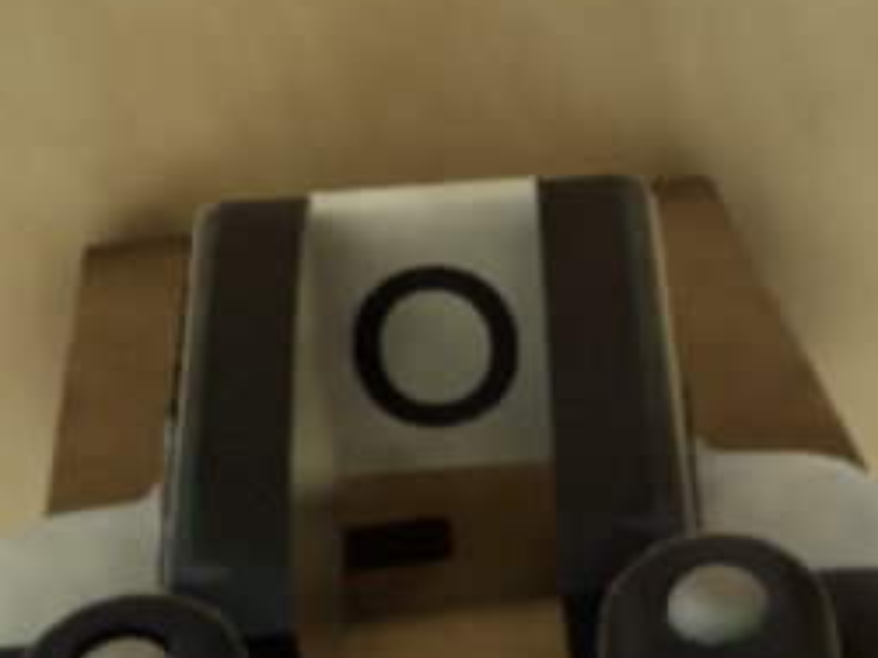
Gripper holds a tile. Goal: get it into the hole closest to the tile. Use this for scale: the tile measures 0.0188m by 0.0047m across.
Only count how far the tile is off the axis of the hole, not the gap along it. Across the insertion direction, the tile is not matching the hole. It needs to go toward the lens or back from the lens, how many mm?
Toward the lens, 1.4 mm.

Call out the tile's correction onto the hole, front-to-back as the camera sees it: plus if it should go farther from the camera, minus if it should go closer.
-1.4 mm

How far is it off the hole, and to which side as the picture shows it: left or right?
10.5 mm to the right

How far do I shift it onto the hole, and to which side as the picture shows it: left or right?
10.5 mm to the left

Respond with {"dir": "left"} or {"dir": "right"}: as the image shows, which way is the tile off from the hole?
{"dir": "right"}

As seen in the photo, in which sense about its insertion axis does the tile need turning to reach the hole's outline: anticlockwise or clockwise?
anticlockwise

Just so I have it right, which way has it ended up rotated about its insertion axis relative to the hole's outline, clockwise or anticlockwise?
Clockwise
